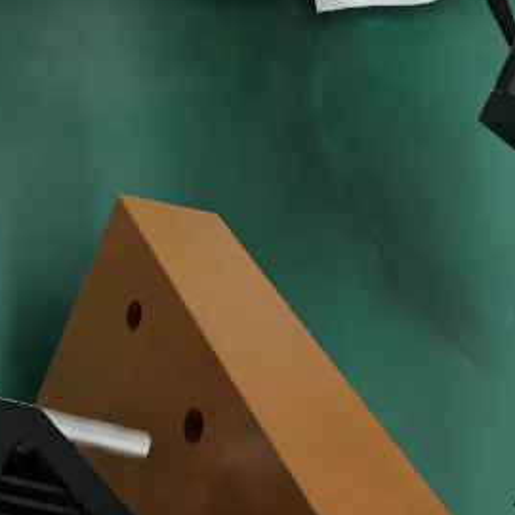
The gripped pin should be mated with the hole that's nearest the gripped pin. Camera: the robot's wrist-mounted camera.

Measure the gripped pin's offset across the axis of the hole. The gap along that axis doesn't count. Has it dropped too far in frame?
Yes
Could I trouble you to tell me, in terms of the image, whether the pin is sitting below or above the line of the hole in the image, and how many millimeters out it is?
Below, 5.0 mm
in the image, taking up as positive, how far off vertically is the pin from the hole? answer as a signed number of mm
-5.0 mm
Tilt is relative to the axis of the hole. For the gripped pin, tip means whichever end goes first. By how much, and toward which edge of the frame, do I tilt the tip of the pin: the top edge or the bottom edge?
8° toward the top edge
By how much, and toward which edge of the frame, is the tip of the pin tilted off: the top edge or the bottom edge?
8° toward the bottom edge
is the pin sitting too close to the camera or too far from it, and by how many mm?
too far from the camera, 4.2 mm
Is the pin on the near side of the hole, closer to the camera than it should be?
No
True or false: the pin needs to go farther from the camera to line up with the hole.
False
